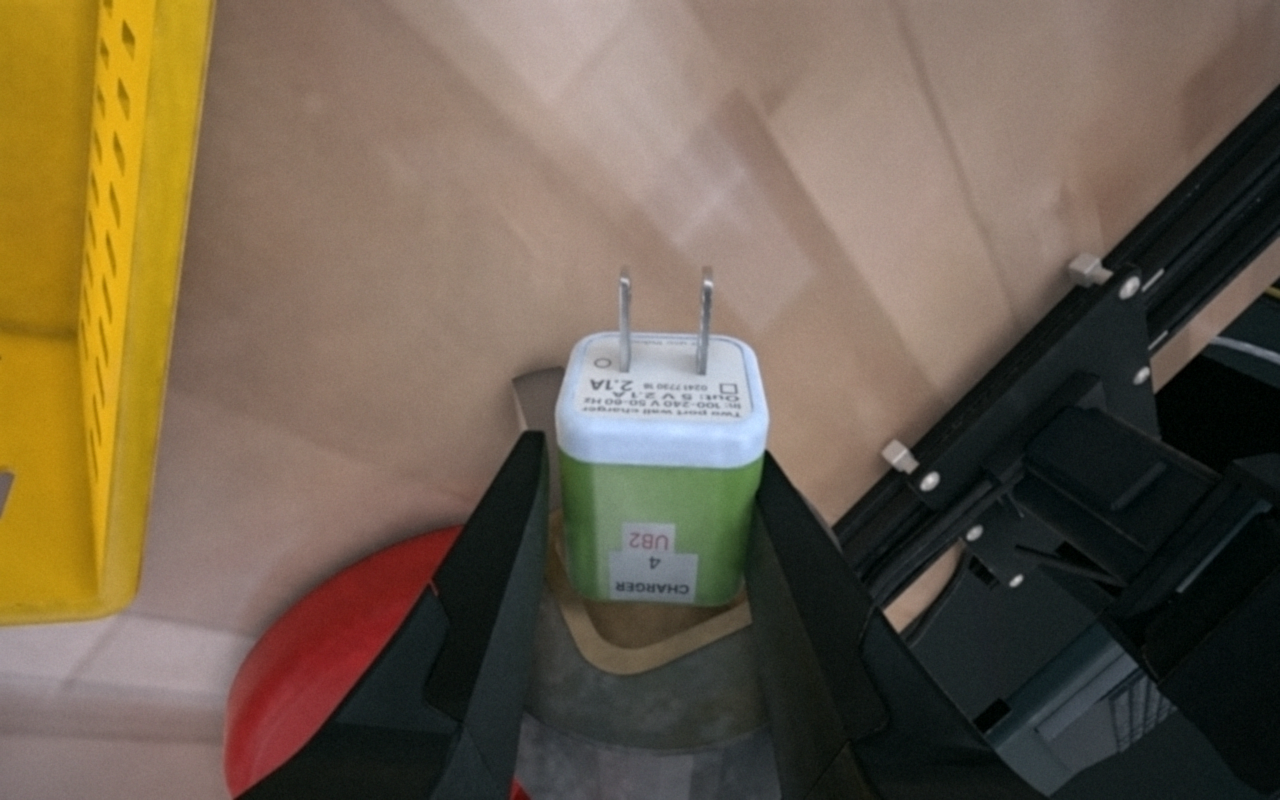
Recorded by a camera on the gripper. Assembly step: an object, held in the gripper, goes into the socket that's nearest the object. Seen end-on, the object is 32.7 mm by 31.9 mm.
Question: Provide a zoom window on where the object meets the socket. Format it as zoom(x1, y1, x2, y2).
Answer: zoom(470, 200, 1000, 730)
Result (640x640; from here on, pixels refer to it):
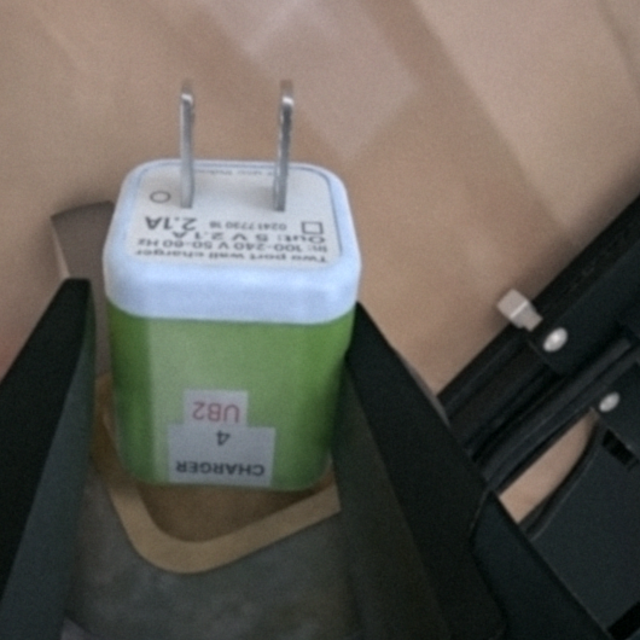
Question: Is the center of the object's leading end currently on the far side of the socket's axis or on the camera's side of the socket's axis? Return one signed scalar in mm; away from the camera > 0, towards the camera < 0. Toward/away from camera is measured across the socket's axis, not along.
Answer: 0.0
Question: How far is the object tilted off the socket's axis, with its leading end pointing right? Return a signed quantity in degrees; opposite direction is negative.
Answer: 0
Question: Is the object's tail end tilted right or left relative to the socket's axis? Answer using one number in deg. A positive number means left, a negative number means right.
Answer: 0
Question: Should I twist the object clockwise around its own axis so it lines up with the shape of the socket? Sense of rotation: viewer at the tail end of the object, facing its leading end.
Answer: No
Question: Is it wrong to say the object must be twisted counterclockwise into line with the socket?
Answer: No
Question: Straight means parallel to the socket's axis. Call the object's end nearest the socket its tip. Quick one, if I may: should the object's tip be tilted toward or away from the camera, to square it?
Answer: Away
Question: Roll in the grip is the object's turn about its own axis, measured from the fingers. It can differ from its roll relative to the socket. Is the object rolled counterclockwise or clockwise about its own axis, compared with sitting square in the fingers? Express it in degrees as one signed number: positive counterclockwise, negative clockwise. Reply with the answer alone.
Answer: -1
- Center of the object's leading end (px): (225, 416)
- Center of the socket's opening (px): (224, 430)
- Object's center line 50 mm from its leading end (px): (235, 137)
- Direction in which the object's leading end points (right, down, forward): [-0.01, 0.84, 0.54]
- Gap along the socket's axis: 3.6 mm
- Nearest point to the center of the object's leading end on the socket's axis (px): (225, 416)
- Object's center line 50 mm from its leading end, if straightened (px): (231, 149)
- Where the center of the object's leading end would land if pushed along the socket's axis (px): (225, 430)
